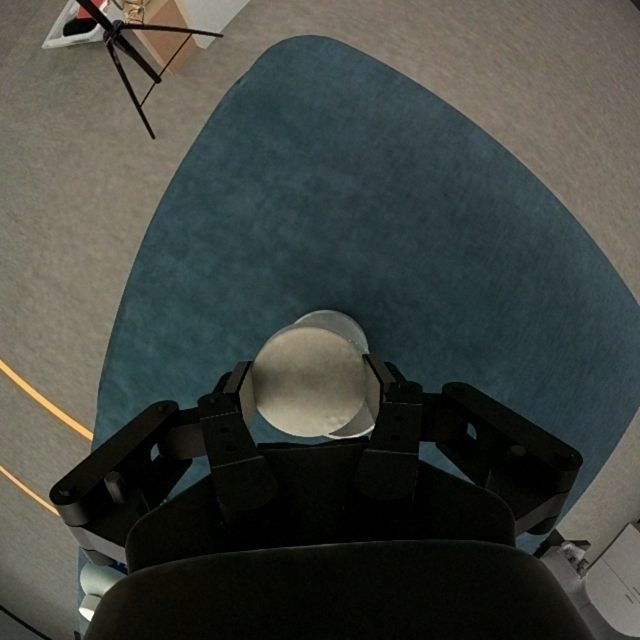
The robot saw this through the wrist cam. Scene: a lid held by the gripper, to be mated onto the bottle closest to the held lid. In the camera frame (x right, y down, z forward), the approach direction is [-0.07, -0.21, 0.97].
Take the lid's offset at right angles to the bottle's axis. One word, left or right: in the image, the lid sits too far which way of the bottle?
left

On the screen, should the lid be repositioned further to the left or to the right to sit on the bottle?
It should be repositioned further to the right.

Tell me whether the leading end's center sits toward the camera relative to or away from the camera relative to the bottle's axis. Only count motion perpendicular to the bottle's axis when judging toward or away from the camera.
toward

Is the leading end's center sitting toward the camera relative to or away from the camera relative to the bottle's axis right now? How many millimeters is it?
23.1 mm toward

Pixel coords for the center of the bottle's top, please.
(346, 402)

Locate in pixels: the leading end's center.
(308, 372)

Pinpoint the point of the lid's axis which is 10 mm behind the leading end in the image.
(308, 379)

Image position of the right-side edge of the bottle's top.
(389, 392)

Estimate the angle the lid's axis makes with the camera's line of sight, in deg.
18

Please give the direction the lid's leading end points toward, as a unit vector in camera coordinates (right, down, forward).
[-0.05, -0.15, 0.99]

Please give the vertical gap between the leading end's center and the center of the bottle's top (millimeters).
2.7

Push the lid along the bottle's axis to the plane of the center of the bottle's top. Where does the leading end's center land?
(308, 371)

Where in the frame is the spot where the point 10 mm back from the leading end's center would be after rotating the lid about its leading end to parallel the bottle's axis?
(309, 380)

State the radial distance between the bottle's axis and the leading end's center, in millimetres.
28.2
